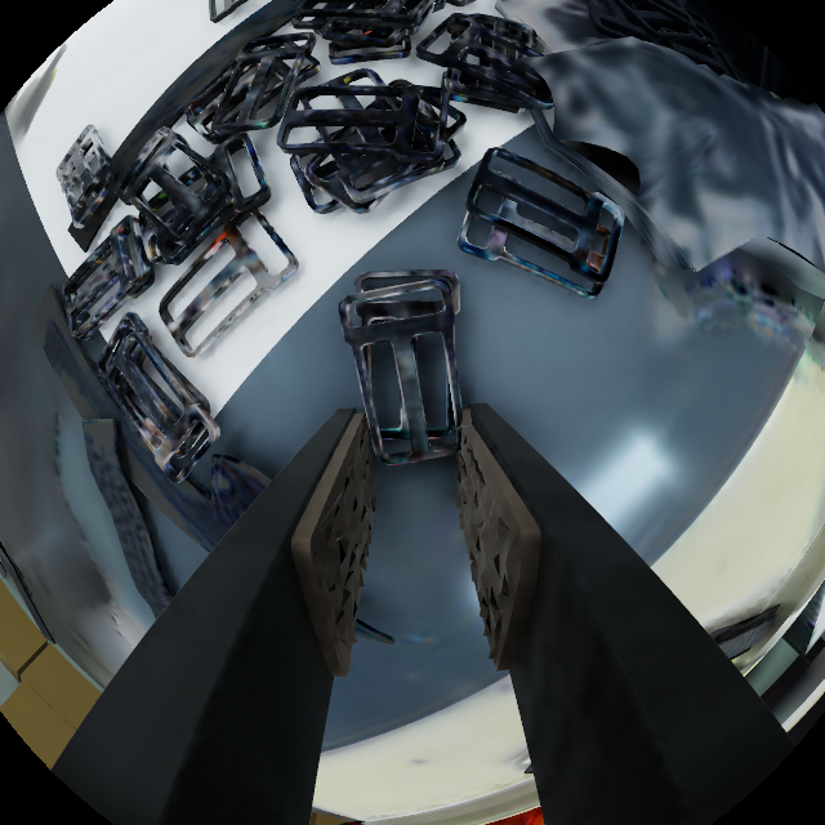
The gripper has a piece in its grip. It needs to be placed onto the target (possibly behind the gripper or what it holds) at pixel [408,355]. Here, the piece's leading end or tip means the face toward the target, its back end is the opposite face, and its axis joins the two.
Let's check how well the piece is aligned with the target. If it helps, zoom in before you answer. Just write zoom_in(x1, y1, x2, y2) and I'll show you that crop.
zoom_in(290, 200, 610, 520)
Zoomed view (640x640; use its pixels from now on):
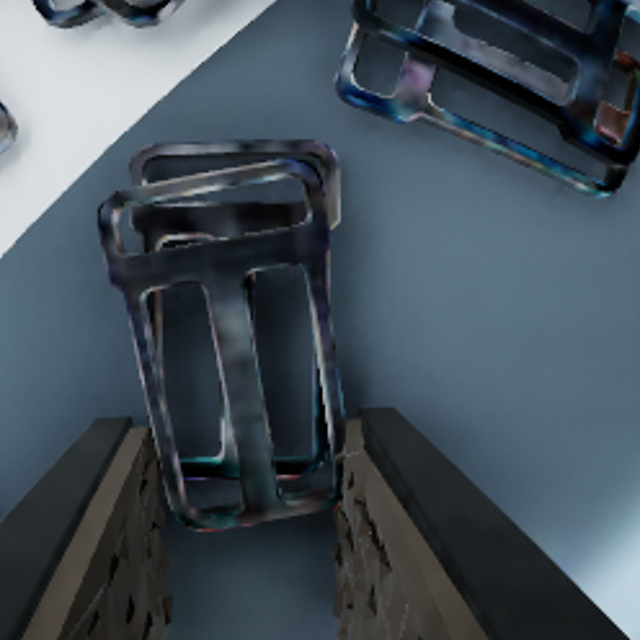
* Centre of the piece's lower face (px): [237, 351]
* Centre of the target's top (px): [236, 311]
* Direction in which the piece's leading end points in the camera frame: [-0.01, -0.28, 0.96]
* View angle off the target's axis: 1.8 degrees
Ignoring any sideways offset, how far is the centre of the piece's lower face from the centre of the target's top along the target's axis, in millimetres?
Can't tell exactly when looking along the axis: roughly 0 to 5 mm. A look from the side would help.
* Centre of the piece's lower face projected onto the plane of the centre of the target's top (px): [237, 350]
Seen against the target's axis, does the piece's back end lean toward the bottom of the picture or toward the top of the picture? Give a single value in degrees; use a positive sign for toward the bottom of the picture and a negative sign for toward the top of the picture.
5.1
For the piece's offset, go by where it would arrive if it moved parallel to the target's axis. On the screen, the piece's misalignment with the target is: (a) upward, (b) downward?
(b) downward
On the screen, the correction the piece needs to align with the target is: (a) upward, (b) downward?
(a) upward
